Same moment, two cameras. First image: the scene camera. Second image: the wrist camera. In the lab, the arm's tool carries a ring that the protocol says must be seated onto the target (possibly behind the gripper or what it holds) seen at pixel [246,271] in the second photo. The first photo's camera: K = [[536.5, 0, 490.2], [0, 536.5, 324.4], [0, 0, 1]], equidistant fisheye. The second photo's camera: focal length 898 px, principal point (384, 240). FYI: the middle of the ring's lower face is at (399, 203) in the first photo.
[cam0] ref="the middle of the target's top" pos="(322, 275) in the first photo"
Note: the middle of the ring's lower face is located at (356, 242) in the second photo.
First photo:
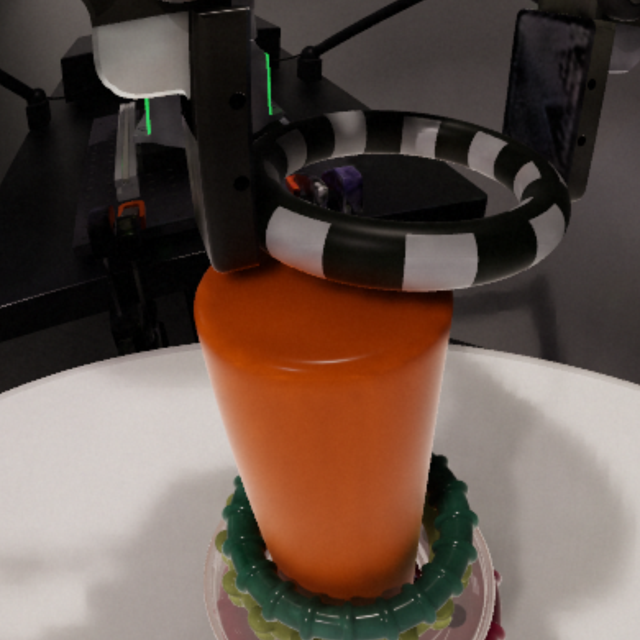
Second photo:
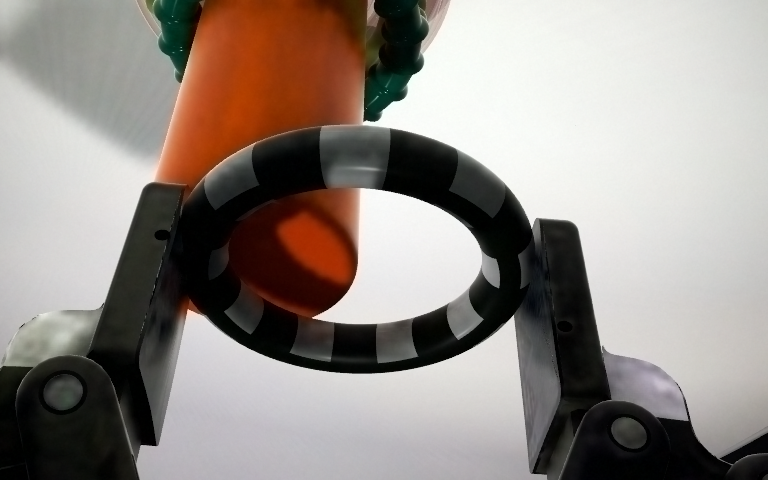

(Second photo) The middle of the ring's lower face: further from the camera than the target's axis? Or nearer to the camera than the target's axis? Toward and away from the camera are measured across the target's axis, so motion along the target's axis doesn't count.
Nearer
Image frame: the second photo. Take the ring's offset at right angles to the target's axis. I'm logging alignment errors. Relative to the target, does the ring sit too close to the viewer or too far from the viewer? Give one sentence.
It sits too close to the viewer.
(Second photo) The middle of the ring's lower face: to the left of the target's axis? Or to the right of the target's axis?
Right
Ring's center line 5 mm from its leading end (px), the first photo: (401, 178)
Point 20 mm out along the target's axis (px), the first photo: (321, 148)
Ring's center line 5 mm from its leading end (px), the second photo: (355, 265)
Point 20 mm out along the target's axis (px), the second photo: (232, 363)
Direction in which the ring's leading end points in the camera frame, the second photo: [0.01, -0.77, 0.64]
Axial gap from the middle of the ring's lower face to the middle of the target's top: 2.4 mm
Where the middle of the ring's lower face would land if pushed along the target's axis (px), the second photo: (356, 232)
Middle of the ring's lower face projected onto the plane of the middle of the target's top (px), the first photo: (398, 215)
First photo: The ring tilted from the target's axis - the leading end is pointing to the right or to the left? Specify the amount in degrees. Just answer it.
0.7° left
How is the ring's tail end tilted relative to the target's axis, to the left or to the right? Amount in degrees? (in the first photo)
0.7° right
